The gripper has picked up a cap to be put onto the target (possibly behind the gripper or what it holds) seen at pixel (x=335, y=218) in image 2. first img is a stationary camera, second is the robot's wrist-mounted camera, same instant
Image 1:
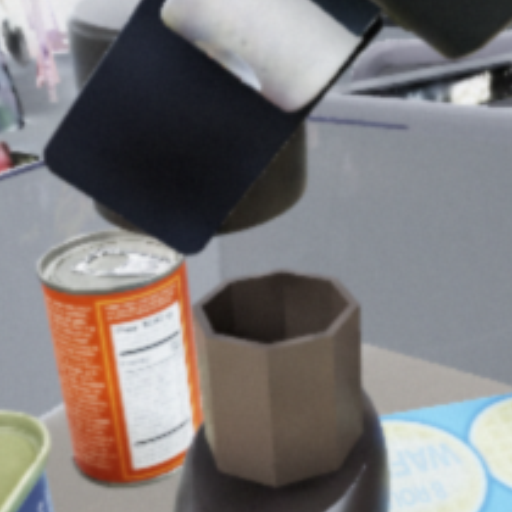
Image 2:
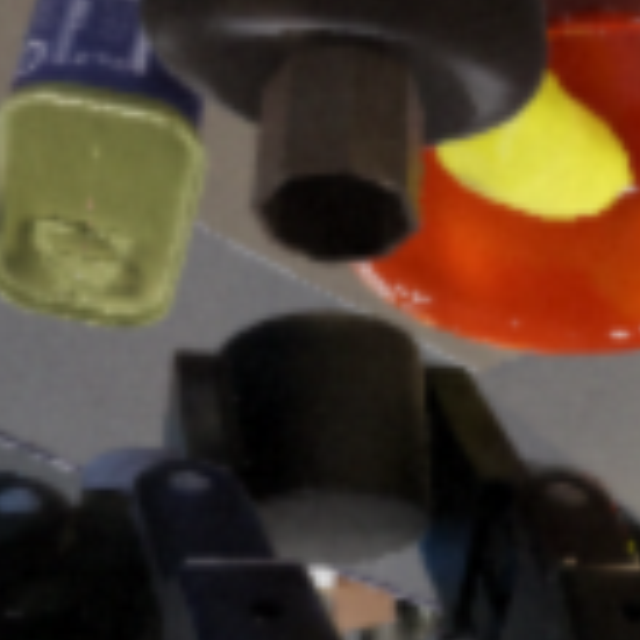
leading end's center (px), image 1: (201, 185)
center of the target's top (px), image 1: (274, 304)
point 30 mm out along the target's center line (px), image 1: (260, 111)
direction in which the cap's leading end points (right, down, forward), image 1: [0.01, 0.88, 0.47]
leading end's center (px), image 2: (316, 363)
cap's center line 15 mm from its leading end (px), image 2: (319, 458)
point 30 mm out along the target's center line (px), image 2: (320, 402)
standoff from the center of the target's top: 19.3 mm
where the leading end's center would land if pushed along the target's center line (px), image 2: (326, 252)
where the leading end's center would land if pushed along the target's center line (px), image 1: (213, 305)
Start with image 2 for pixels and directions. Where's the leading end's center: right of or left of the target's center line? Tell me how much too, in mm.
1.1 mm left
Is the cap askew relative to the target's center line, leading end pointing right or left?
left
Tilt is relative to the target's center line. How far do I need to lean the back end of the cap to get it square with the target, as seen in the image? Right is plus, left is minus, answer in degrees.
-7°
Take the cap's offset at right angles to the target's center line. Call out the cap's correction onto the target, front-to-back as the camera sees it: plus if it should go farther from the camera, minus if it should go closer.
-9.2 mm
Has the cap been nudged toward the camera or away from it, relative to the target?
Away from it
